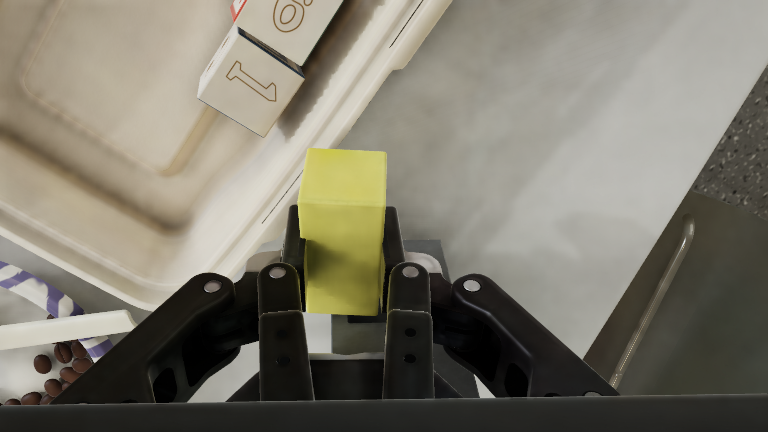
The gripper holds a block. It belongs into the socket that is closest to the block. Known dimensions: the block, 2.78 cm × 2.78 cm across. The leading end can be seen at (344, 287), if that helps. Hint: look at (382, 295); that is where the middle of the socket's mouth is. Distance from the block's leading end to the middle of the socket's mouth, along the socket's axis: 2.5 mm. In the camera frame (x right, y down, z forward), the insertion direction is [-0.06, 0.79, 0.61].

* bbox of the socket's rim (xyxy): [345, 270, 422, 323]
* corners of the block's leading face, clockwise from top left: (314, 259), (379, 262), (377, 317), (306, 314)
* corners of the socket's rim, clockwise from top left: (345, 271), (413, 270), (422, 321), (347, 323)
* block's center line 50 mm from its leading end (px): (344, 197)
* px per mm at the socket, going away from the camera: 1.8
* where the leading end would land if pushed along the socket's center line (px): (344, 291)
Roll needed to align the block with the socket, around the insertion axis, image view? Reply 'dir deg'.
ccw 5
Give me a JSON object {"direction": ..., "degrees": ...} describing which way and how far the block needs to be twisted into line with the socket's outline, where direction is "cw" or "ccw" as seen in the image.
{"direction": "ccw", "degrees": 5}
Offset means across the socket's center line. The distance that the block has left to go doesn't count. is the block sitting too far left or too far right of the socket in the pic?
too far left
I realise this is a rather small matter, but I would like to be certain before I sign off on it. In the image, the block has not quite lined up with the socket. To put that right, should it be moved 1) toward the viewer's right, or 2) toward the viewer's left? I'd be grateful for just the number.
1
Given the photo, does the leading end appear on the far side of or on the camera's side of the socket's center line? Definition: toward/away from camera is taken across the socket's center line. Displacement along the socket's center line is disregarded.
far side
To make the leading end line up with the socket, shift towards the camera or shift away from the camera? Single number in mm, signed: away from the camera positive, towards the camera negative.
-1.2
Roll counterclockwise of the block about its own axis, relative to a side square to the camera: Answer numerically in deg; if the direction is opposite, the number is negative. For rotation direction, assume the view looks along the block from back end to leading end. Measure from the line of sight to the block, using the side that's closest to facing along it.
-4
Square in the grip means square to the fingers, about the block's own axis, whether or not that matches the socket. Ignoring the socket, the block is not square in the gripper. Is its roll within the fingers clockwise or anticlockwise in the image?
Clockwise
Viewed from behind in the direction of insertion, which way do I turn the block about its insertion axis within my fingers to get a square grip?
Anticlockwise
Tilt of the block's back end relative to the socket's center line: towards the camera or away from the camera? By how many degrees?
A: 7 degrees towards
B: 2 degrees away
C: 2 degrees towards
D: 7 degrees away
A
